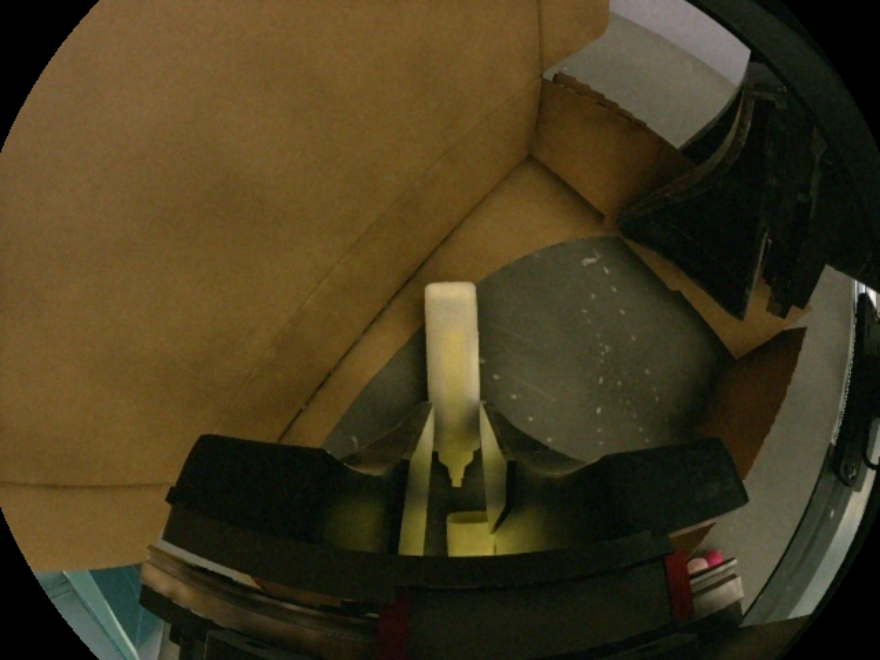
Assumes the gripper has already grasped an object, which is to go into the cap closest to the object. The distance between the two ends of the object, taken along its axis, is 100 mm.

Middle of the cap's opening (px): [470, 517]
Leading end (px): [456, 486]
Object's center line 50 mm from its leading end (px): [454, 392]
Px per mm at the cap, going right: 2.0
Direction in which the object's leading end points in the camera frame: [0.04, 1.00, 0.06]
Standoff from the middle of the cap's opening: 15 mm
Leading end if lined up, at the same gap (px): [470, 489]
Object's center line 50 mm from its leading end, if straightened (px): [453, 389]
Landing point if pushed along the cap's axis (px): [457, 512]
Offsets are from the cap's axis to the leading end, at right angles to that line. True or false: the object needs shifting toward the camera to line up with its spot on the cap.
True
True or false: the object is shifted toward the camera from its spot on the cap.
False
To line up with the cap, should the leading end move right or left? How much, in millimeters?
Right, 7 mm
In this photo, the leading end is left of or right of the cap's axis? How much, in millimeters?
Left, 7 mm
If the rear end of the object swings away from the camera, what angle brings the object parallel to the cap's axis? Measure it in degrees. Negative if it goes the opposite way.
+11.2
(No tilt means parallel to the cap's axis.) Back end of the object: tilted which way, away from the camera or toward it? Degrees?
Toward the camera, 11.2°
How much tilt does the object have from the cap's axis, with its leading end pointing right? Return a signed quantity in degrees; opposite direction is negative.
-0.5
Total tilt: 11.2 deg
